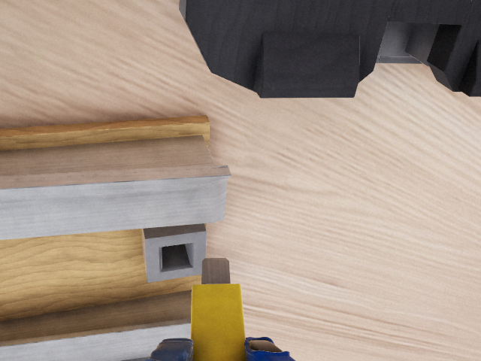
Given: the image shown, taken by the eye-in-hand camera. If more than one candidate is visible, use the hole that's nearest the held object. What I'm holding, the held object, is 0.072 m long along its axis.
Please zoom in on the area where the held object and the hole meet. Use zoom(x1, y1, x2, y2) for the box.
zoom(100, 140, 280, 320)
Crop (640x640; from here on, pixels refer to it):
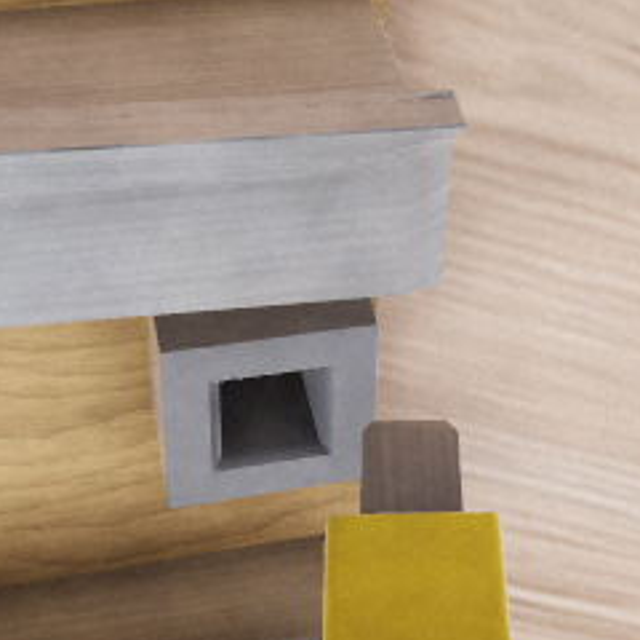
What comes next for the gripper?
Swing the held object's back end 12° right, pivoting on its leading end. Move the held object 15.7 mm left and 0.9 mm away from the camera. Then push it straight in.
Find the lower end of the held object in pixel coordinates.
(408, 446)
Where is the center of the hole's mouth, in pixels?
(272, 419)
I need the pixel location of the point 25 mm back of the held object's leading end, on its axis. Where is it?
(413, 608)
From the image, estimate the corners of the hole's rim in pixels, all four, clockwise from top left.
(212, 384), (329, 368), (328, 451), (216, 468)
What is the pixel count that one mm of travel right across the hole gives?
7.7
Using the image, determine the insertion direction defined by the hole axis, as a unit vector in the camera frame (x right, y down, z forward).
[-0.27, -0.57, 0.78]
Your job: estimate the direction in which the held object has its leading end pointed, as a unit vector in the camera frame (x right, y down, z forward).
[-0.07, -0.59, 0.80]
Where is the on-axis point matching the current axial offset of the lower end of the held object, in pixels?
(288, 488)
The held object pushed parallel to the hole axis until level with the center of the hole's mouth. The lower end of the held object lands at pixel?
(386, 379)
